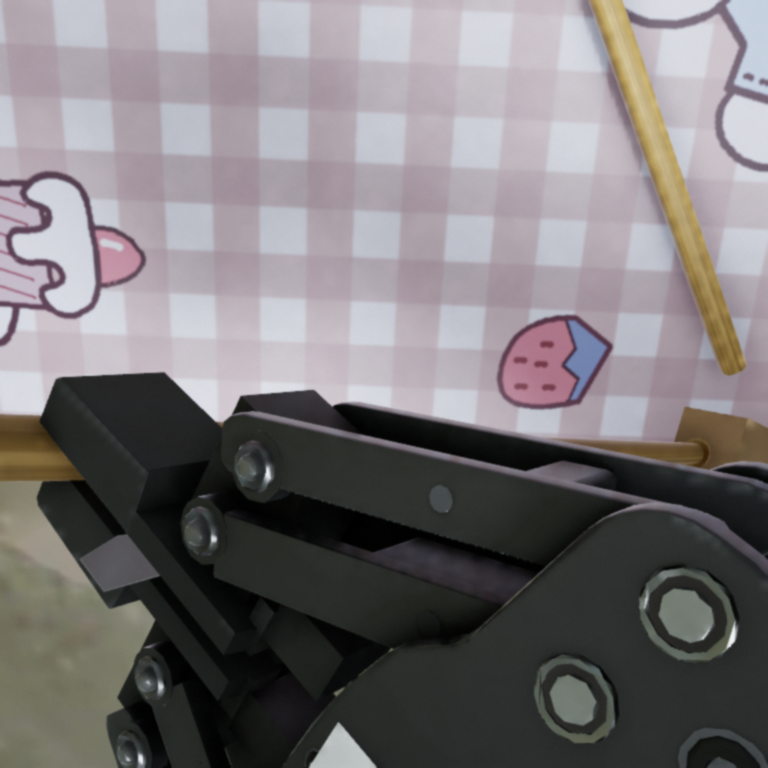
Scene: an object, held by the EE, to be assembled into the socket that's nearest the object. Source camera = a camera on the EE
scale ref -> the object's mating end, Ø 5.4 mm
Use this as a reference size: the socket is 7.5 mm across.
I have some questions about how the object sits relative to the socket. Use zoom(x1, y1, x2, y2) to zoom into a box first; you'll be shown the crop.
zoom(620, 400, 720, 500)
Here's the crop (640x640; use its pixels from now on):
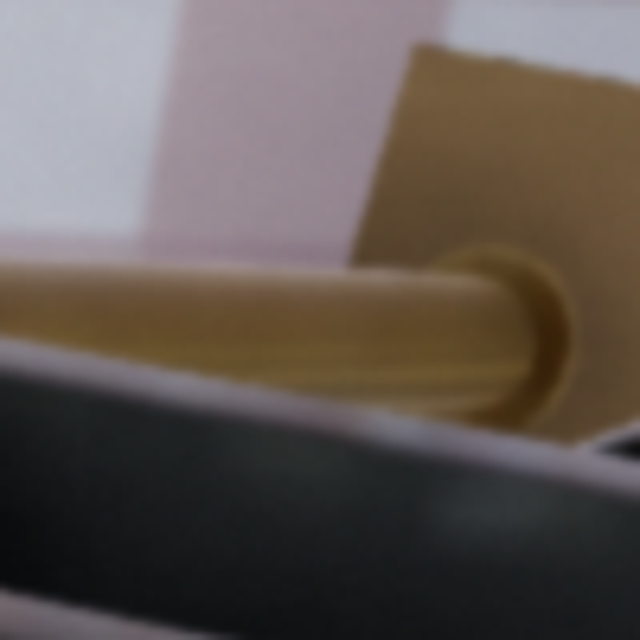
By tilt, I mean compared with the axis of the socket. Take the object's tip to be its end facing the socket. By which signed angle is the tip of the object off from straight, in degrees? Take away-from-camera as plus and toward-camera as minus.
+8.0°
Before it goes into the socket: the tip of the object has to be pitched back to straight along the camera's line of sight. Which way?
Toward the lens
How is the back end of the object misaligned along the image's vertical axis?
Tilted down
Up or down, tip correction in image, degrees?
Down 10.9°
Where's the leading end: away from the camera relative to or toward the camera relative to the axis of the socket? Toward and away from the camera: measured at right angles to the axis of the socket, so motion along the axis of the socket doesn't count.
toward
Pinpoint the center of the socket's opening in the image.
[480, 346]
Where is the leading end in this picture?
[485, 341]
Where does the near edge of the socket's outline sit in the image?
[559, 382]
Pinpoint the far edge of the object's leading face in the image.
[428, 317]
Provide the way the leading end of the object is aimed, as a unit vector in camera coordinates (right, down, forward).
[0.72, 0.06, 0.69]
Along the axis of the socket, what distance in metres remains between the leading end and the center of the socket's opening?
0.0027 m
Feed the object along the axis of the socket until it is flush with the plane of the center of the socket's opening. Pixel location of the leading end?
[520, 357]
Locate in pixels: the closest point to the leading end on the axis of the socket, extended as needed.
[445, 331]
